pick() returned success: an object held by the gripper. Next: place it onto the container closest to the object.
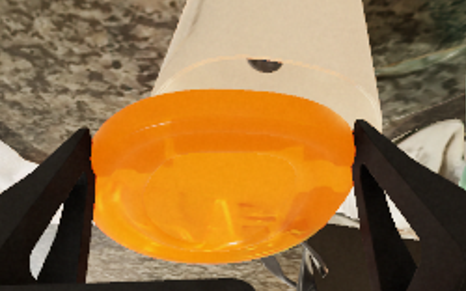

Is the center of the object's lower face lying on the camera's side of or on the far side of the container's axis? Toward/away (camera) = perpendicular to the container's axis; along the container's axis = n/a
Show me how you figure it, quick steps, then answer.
Leading end at (214, 189), container at (248, 165)
Gap along the axis ≈ 10.6 mm
Pushed straight on, it lands at (216, 167)
Its miss has a component of 5.8 px away from the camera
Scale that way ≈ 1.35 px/mm
Offset = 5.8 / 1.35 = 4.3 mm
So: far side

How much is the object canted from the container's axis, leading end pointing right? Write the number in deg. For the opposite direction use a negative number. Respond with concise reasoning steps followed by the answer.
Leading end at (214, 189)
10 mm back along its center line: (214, 212)
If it were straight, that would be at (211, 211)
The difference has a component of 3.2 px right
At about 2.54 px/mm, that's 3.2 / 2.54 = 1.3 mm
Its tail end leans asin(1.3 / 10) = 7° that way, so its leading end points left
So: -7
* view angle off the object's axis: 64°
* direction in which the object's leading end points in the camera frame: [-0.03, -0.90, 0.44]
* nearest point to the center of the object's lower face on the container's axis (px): (246, 187)
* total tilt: 8°
